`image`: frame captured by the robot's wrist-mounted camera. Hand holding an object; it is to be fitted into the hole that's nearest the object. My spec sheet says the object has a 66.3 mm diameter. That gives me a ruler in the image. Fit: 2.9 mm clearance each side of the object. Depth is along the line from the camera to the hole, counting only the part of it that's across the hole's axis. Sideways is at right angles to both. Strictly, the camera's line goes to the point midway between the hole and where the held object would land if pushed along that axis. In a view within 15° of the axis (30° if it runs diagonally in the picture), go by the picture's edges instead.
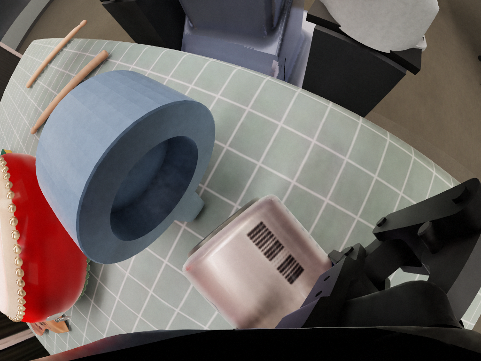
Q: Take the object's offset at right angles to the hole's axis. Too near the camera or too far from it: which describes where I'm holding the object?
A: Too far from it.
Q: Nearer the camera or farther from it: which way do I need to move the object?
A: Nearer the camera.
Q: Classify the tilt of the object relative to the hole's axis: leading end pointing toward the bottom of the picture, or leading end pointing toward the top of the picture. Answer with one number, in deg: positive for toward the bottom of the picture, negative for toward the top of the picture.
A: -15.1
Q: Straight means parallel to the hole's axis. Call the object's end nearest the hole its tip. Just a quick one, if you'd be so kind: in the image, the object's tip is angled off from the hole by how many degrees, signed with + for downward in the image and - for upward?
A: -15.1°
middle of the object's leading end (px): (222, 226)
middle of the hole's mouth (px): (159, 192)
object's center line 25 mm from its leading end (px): (251, 260)
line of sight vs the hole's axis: 63.6 deg
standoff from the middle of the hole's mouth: 40.8 mm
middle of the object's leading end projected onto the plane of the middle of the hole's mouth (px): (167, 185)
